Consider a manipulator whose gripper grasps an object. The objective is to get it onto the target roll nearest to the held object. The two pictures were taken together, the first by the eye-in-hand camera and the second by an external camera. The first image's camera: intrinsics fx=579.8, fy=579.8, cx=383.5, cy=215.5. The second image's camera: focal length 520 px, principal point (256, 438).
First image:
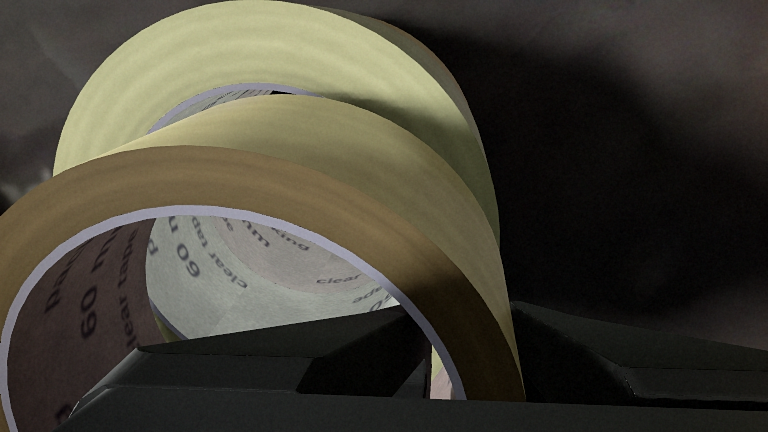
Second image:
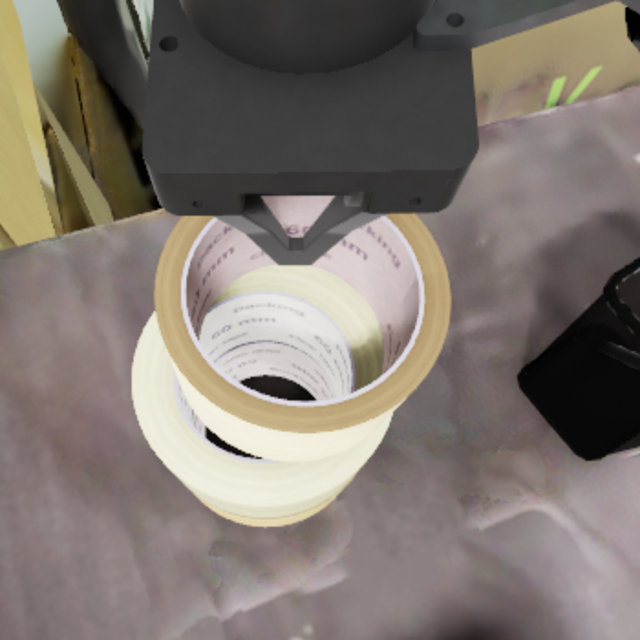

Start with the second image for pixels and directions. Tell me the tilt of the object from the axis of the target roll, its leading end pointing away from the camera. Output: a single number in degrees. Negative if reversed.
0.5

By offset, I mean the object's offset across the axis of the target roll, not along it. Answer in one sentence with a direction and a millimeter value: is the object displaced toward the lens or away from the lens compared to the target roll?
It is displaced 8.8 mm away from the lens.

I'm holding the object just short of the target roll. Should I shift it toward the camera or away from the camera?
I should shift it toward the camera.

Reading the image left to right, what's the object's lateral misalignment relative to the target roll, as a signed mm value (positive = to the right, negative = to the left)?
+11.2 mm

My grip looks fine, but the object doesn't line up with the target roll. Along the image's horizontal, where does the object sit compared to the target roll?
To the right of it.
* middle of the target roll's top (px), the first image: (268, 242)
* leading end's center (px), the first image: (299, 298)
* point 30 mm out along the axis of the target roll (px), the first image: (222, 296)
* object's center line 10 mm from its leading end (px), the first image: (287, 320)
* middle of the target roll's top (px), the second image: (263, 373)
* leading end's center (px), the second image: (291, 346)
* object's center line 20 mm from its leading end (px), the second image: (295, 325)
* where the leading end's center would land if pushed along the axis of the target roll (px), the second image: (290, 354)
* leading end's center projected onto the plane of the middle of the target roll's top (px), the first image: (306, 285)
